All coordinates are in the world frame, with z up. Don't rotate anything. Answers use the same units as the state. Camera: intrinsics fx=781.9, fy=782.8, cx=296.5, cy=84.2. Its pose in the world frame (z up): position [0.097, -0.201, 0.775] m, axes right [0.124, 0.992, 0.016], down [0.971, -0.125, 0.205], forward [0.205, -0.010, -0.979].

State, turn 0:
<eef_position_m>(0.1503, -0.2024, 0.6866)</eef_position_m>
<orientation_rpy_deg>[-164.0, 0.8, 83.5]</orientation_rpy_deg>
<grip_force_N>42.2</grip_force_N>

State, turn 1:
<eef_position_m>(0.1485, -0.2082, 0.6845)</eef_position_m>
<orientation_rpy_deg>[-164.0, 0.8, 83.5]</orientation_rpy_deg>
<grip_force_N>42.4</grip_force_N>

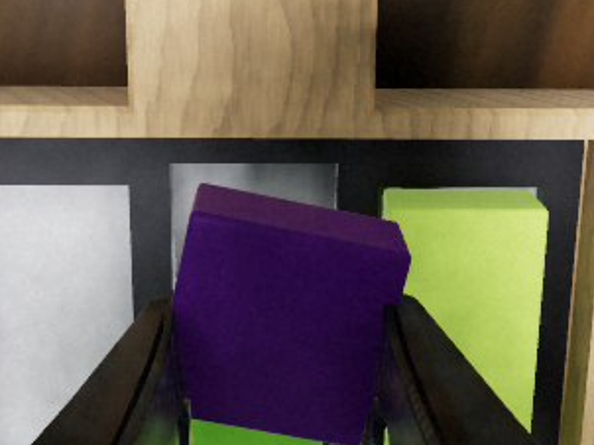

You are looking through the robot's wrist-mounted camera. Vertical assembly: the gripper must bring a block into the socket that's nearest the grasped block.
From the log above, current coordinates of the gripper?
(0.1485, -0.2082, 0.6845)
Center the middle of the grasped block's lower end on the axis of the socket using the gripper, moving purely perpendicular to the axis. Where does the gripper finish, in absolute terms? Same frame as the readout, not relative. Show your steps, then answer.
Now at (0.1485, -0.2082, 0.6845)
Move by (0.0067, -0.0055, 0.0000)
x: 0.1485 + 0.0067 = 0.1552
y: -0.2082 - 0.0055 = -0.2137
z: 0.6845 + 0.0000 = 0.6845
=> (0.1552, -0.2137, 0.6845)
